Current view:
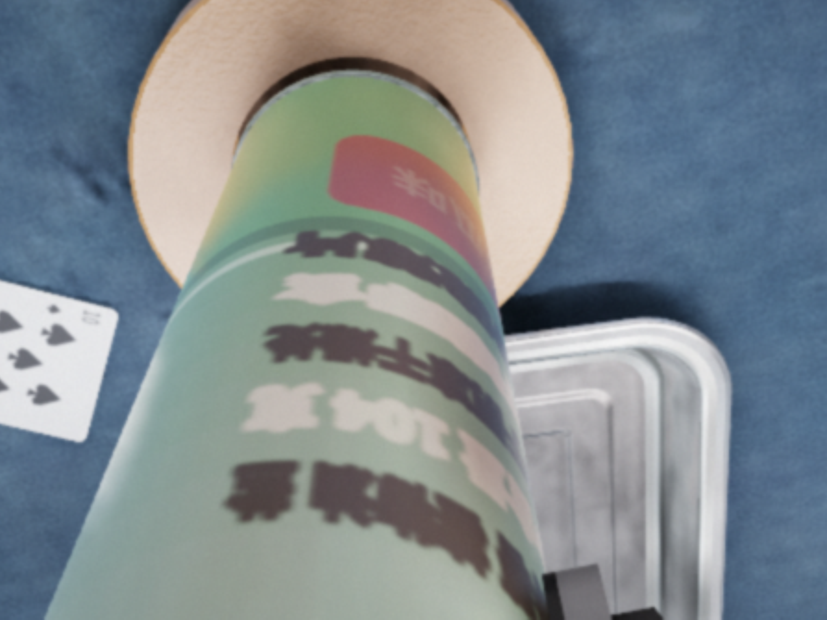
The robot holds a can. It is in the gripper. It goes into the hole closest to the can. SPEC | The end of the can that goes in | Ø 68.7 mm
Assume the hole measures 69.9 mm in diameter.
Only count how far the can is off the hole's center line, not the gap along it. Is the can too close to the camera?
Yes.

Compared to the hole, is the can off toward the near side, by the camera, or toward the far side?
Toward the near side, 1.0 mm.

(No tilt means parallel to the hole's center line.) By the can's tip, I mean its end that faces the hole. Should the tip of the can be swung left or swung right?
It should be swung left.

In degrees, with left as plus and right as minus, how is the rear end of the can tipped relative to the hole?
+3°

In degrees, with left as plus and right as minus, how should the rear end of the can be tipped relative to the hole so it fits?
-3°
